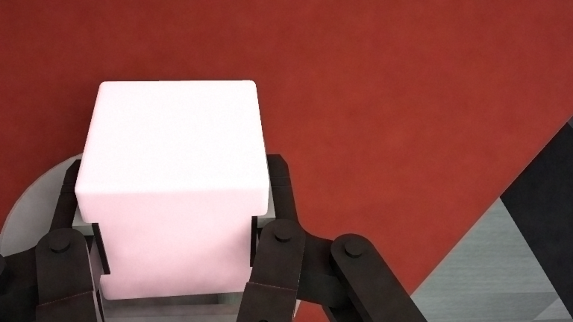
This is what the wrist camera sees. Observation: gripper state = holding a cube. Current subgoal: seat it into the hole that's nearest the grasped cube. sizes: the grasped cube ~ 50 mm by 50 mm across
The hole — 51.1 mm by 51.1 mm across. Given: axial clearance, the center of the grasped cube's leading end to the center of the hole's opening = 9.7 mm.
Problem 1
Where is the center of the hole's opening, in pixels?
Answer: [164, 243]
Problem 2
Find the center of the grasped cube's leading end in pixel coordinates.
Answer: [186, 237]
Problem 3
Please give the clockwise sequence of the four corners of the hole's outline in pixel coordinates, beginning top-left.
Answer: [94, 187], [225, 194], [240, 303], [85, 306]
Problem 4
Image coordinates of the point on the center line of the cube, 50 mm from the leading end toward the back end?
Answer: [176, 125]
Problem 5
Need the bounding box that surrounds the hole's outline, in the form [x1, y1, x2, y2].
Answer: [85, 187, 240, 306]
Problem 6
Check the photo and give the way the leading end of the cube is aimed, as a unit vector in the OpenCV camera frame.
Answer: [-0.07, 0.75, 0.66]
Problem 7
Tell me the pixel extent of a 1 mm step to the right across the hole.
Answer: 2.8
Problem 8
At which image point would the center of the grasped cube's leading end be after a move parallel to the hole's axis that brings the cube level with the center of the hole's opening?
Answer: [181, 253]
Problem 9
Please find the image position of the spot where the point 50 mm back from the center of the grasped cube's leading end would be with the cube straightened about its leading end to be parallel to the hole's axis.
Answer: [213, 133]
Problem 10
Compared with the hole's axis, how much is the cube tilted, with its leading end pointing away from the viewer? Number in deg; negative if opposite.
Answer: -1
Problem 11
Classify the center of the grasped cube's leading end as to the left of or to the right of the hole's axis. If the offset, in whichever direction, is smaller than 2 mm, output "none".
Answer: right
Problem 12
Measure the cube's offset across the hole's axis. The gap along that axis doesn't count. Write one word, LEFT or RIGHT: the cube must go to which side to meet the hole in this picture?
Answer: LEFT
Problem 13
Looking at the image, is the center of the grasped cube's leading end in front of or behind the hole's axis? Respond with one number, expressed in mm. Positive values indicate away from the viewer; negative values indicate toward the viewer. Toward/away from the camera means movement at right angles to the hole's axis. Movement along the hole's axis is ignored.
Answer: -3.0
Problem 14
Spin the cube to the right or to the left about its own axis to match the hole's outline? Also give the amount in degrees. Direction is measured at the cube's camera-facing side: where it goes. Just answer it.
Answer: right, 4 degrees
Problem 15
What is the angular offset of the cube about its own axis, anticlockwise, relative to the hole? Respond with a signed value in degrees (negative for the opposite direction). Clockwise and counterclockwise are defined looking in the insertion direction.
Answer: -4
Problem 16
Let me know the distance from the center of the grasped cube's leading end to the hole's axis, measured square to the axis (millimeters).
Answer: 7.7 mm
